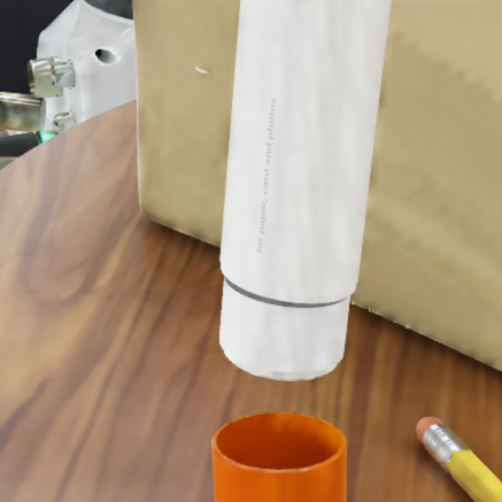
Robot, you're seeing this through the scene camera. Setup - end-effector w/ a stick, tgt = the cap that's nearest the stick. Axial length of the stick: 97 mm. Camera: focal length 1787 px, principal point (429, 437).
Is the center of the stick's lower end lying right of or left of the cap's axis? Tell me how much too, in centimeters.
0.05 cm right
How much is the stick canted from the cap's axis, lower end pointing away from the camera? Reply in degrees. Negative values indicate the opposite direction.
-0.8
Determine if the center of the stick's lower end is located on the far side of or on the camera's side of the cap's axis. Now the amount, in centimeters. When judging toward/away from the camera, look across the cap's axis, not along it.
0.20 cm to the camera's side
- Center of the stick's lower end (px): (280, 359)
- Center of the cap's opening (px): (279, 441)
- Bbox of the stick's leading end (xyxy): [223, 335, 337, 384]
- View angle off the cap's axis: 62.0°
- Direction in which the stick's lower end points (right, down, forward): [-0.14, 0.89, 0.44]
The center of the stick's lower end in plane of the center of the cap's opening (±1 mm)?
No
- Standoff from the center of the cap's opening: 1.96 cm
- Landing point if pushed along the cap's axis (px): (281, 446)
